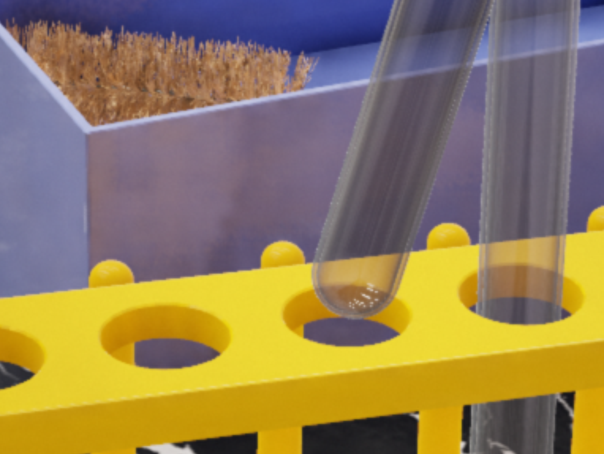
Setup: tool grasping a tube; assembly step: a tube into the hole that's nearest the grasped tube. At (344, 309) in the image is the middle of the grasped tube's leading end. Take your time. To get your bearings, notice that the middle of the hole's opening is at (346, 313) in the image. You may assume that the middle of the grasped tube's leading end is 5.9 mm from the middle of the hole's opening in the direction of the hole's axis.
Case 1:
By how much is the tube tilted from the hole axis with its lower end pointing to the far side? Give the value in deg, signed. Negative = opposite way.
6
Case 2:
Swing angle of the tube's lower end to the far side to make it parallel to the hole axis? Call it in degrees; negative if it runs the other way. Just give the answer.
-6
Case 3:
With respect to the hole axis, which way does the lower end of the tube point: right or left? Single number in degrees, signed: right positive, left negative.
-13
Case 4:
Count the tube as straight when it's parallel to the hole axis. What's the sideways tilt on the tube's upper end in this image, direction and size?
Right, 13°
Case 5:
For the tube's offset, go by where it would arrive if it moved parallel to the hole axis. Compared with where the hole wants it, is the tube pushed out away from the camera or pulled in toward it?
Pulled in
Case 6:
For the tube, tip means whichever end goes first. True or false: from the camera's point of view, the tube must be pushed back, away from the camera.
True
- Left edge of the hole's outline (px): (282, 312)
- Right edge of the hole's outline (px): (410, 315)
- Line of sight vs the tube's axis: 56°
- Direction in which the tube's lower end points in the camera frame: [-0.28, 0.82, 0.51]
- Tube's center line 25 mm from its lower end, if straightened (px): (348, 177)
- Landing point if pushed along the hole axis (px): (344, 339)
